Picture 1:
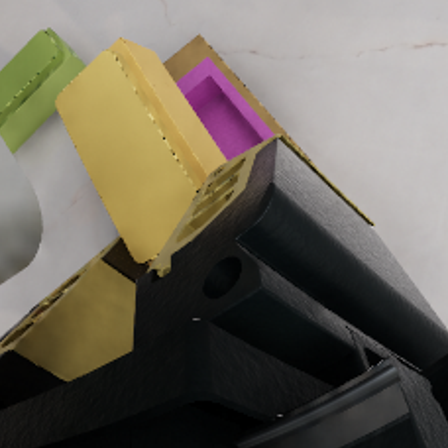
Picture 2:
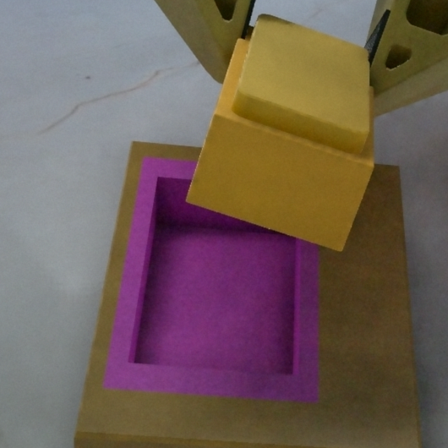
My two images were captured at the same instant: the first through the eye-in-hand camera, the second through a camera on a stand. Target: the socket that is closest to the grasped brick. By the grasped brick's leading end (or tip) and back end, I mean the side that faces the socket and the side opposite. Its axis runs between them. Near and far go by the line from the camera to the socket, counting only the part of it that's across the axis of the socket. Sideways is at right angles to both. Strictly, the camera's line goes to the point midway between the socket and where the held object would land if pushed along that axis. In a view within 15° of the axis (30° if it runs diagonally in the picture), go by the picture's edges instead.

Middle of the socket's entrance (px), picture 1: (218, 161)
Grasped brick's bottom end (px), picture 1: (167, 157)
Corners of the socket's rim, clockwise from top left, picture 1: (142, 128), (209, 74), (312, 198), (227, 263)
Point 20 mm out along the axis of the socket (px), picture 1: (194, 140)
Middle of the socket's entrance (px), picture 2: (222, 268)
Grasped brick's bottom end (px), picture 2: (274, 168)
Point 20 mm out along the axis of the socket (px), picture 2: (228, 195)
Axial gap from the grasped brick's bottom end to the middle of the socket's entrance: 26.3 mm
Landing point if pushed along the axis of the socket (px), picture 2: (264, 264)
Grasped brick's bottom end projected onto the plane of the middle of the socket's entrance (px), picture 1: (201, 182)

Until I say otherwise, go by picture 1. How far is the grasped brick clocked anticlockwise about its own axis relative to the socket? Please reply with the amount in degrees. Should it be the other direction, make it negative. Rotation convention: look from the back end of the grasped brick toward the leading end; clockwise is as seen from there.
-5

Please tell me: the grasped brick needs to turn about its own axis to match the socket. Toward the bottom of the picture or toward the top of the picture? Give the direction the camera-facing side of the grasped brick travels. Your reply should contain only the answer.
Up

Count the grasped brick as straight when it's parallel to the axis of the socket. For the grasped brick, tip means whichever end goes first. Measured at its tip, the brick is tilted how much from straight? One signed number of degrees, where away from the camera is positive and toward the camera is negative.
+8°

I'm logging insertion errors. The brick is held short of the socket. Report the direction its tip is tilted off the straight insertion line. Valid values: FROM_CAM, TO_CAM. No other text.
FROM_CAM

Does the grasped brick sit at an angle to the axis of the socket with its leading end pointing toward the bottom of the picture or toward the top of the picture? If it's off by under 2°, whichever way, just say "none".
Up

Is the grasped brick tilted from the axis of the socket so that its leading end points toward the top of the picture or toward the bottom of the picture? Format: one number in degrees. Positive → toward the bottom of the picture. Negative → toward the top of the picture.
-15

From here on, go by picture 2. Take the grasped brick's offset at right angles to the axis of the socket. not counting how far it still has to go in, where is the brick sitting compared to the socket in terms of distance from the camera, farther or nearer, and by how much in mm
farther, 2.8 mm
